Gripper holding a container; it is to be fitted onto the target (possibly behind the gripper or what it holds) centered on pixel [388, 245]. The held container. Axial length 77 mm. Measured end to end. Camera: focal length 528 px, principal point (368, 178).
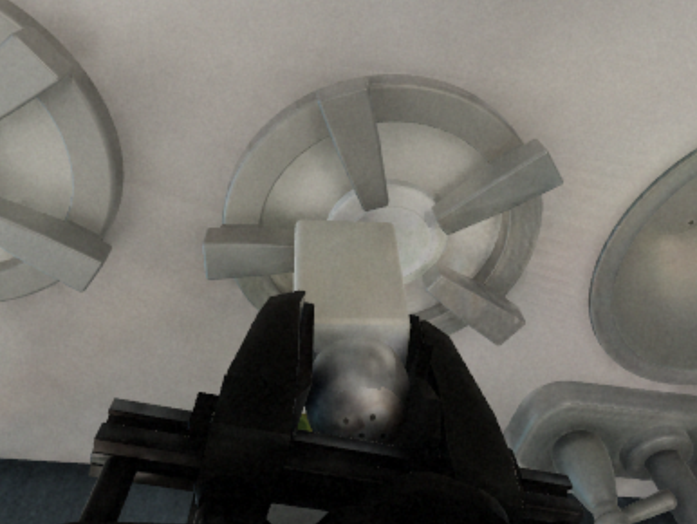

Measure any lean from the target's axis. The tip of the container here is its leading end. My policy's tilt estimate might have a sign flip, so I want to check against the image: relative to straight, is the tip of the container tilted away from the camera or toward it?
The tip is tilted away from the camera.
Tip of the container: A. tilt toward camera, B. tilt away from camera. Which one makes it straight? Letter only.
A
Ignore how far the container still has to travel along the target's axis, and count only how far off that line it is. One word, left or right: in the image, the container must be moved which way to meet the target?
right
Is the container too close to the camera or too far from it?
Too close
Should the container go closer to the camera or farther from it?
Farther
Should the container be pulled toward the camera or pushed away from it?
pushed
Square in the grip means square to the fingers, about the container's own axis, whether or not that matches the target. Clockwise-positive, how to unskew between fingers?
+12°
